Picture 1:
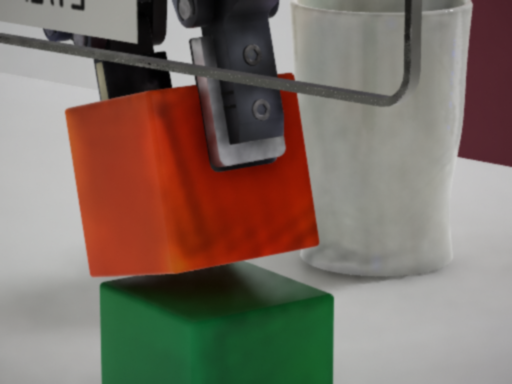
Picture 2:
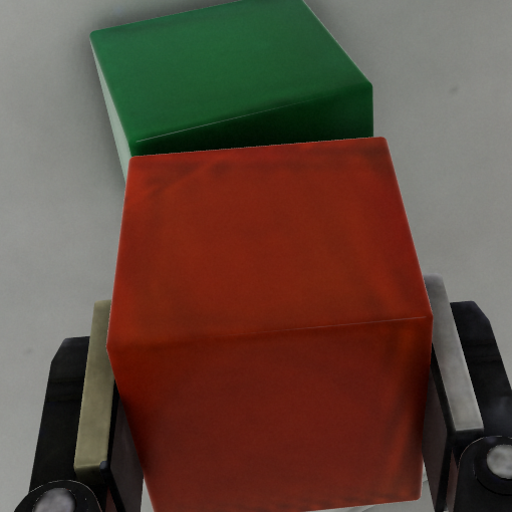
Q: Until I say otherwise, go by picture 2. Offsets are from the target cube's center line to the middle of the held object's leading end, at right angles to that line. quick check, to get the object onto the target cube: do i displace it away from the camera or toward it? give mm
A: toward the camera, 2 mm
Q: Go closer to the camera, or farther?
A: Closer.
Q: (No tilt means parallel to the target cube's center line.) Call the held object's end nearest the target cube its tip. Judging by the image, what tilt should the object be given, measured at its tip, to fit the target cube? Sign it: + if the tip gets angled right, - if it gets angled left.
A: -14°
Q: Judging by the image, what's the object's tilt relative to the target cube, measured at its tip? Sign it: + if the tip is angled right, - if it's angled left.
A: 14°
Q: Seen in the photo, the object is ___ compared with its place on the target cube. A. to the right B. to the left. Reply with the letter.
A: B
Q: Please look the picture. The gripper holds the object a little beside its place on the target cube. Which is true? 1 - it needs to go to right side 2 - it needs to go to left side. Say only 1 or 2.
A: 1
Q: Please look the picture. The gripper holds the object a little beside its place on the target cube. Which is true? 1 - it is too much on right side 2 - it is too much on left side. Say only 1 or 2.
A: 2
